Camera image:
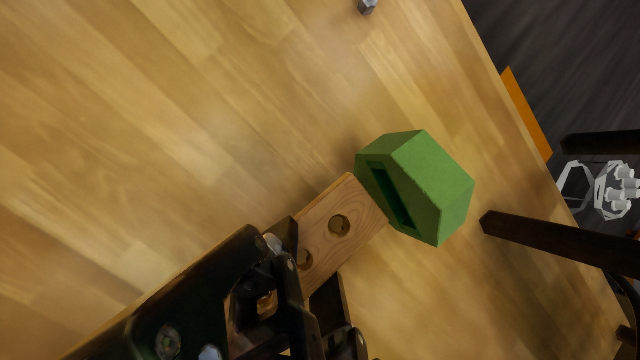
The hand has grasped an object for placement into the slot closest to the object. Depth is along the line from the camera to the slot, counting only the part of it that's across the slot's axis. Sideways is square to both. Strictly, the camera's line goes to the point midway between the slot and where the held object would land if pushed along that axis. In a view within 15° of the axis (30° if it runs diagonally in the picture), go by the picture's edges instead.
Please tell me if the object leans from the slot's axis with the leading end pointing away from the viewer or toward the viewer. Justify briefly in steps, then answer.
If it were straight, the object would be seen about 69° from end-on
It's seen about 75° from end-on
Its tail end leans 75 - 69 = 6° away from the viewer, so its leading end points toward the viewer
Answer: toward

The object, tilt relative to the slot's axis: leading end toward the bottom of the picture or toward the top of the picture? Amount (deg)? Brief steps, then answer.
Leading end at (369,194)
50 mm back along its center line: (310,247)
If it were straight, that would be at (307,243)
The difference has a component of 5.6 px toward the bottom of the picture
At about 1.69 px/mm, that's 5.6 / 1.69 = 3.3 mm
Its tail end leans asin(3.3 / 50) = 4° that way, so its leading end points toward the top of the picture
Answer: 4° up

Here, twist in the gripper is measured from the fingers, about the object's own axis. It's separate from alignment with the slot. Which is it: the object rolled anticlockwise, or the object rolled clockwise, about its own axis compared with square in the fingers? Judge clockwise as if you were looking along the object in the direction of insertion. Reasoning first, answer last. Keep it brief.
Across its leading end, its midline runs from (351,170) to (387,217)
Square in the fingers, that would run from (353,171) to (384,216)
So it's rolled about 9° anticlockwise
Answer: anticlockwise

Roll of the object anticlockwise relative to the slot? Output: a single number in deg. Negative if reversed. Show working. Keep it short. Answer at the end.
Across its leading end, its midline runs from (351,170) to (387,217)
Matched to the slot, that would run from (352,170) to (385,217)
So it's rolled about 6° anticlockwise
Answer: 6
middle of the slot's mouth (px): (393,198)
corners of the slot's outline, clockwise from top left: (370,168), (385,169), (416,229), (400,223)
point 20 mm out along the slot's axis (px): (370,217)
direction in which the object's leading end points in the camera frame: [0.75, -0.64, 0.16]
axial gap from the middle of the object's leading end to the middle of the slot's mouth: 11.3 mm
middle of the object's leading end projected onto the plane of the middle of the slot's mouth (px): (382,185)
